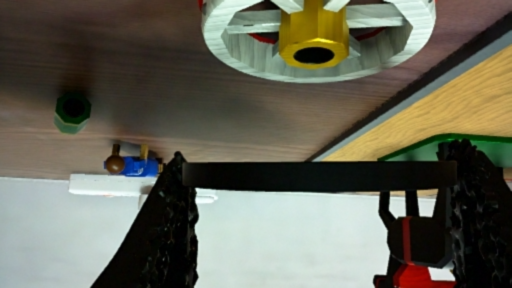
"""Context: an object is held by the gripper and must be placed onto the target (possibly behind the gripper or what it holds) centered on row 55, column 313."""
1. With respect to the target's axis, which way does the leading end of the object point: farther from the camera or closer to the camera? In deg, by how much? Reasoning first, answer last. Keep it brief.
If it were straight, the object would be seen about 80° from end-on
It's seen about 90° from end-on
Its rear end leans 90 - 80 = 10° farther from the camera, so its leading end points closer to the camera
Answer: 10° closer
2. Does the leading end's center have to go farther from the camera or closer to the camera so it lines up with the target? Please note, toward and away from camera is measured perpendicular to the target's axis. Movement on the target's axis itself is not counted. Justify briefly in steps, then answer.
Leading end at [313, 161], target at [313, 55]
Gap along the axis ≈ 30.9 mm
Pushed straight on, it lands at [313, 58]
Its miss has a component of 2.9 px farther from the camera
Scale that way ≈ 1.45 px/mm
Offset = 2.9 / 1.45 = 2.0 mm
Answer: closer
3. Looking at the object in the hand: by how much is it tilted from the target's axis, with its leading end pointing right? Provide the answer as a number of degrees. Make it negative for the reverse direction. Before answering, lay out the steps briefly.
Leading end at [313, 161]
10 mm back along its center line: [313, 197]
If it were straight, that would be at [313, 197]
The difference has a component of 0.6 px right
At about 3.65 px/mm, that's 0.6 / 3.65 = 0.2 mm
Its rear end leans asin(0.2 / 10) = 1° that way, so its leading end points left
Answer: -1
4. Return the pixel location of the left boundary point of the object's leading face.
[188, 162]
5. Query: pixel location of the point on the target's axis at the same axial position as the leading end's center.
[313, 160]
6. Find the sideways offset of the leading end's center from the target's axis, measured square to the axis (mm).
2.0
